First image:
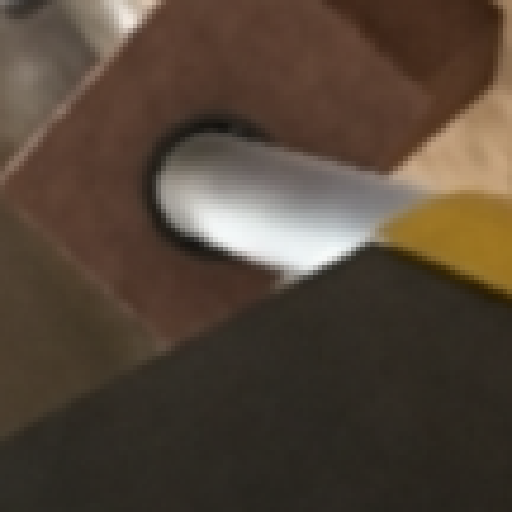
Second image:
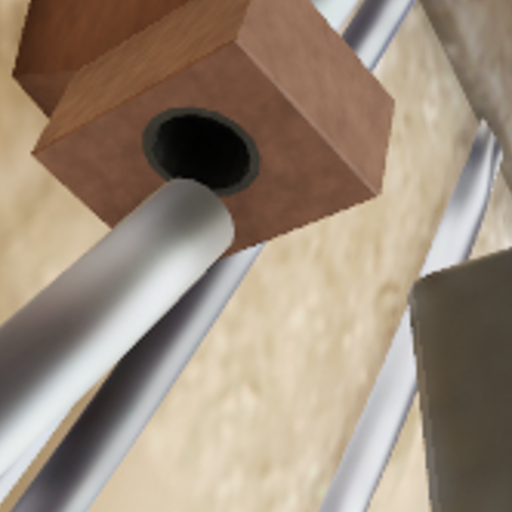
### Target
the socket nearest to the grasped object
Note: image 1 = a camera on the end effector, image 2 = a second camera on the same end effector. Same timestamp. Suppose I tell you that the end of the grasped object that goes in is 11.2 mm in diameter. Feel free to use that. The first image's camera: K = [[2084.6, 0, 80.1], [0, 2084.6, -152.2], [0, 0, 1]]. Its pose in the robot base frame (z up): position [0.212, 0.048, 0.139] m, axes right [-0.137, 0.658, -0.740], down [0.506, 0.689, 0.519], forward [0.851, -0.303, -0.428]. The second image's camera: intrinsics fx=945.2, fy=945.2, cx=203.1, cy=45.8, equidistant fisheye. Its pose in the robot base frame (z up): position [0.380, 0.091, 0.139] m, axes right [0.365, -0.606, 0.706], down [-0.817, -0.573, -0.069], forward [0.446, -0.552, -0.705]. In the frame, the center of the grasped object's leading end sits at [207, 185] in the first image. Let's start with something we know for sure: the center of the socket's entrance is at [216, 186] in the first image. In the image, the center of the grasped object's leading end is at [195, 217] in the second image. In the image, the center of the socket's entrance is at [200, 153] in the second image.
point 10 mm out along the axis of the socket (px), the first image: [226, 189]
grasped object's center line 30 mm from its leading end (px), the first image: [345, 230]
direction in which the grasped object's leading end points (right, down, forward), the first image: [-0.36, 0.01, 0.93]
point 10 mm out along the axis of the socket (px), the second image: [180, 207]
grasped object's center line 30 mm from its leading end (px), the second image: [40, 362]
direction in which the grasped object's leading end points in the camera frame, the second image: [0.53, -0.39, 0.75]
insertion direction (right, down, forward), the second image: [0.25, -0.59, 0.77]
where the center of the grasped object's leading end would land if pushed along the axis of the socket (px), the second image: [215, 159]
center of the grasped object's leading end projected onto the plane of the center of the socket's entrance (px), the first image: [197, 182]

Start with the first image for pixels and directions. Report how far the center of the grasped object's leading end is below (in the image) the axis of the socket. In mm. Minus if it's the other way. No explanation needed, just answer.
-0.4

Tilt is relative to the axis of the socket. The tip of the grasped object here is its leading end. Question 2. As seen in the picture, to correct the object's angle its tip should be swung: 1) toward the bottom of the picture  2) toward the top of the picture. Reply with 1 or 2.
1

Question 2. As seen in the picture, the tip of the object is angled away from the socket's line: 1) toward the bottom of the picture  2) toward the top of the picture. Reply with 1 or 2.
2

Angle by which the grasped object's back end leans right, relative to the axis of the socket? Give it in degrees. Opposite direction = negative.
+19

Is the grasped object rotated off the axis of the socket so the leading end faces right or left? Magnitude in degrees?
left, 19°
